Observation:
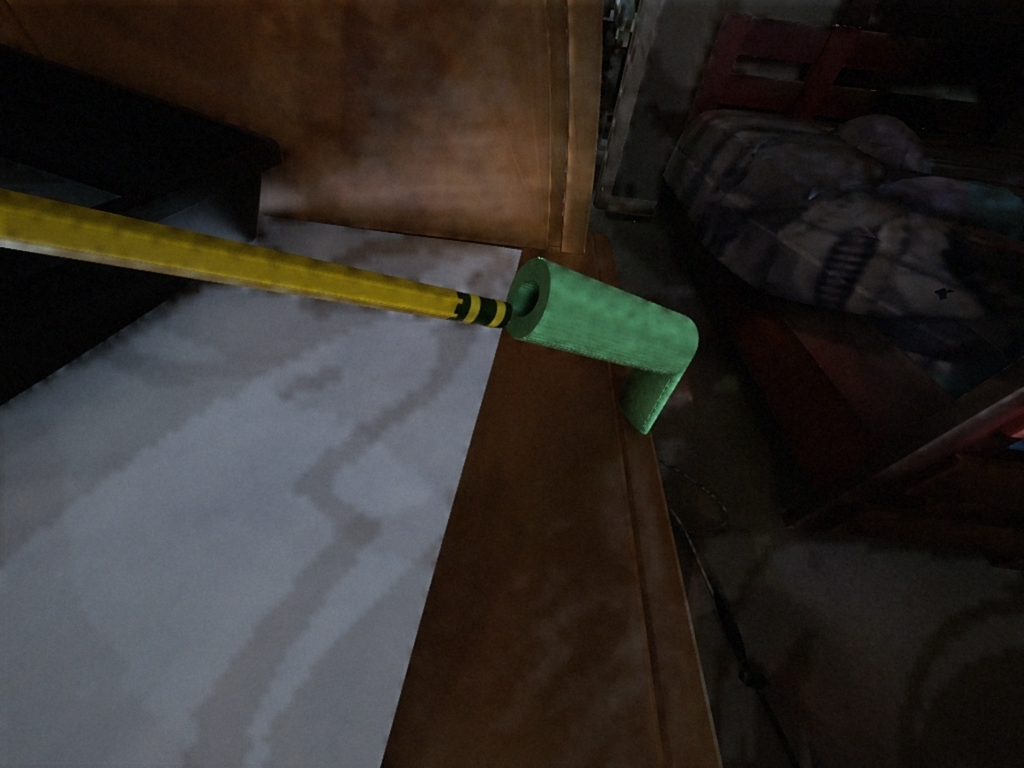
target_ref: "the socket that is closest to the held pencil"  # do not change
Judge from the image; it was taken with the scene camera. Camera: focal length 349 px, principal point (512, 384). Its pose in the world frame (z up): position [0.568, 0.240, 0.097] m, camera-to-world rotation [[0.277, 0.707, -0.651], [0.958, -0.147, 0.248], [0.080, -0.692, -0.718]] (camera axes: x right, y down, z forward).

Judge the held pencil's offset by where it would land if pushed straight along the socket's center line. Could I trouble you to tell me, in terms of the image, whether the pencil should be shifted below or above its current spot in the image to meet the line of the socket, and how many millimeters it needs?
Above, 4.8 mm

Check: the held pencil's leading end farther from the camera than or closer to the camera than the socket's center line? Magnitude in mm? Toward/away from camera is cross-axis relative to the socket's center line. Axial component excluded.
farther, 2.5 mm

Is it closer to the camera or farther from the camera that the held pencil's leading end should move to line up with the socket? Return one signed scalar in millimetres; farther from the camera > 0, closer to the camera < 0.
-2.5

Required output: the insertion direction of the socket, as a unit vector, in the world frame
[0.00, 0.92, -0.40]

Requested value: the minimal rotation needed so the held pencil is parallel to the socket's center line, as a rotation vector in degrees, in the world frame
[0, -3, -7]

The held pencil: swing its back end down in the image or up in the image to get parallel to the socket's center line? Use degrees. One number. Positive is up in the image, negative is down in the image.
4

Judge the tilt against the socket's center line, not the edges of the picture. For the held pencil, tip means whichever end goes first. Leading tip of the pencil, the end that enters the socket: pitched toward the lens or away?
Away

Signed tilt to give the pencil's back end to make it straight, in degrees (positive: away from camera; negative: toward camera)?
+7°

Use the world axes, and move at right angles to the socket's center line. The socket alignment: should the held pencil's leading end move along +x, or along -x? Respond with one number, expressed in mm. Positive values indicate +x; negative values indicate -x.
0.1
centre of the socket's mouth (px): (525, 298)
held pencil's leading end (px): (506, 315)
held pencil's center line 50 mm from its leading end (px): (235, 262)
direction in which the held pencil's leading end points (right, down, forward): [0.80, 0.04, 0.60]
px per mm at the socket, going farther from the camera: 2.2
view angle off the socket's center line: 60°
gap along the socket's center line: 2.1 mm
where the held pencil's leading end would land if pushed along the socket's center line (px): (514, 317)
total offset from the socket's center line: 5.4 mm
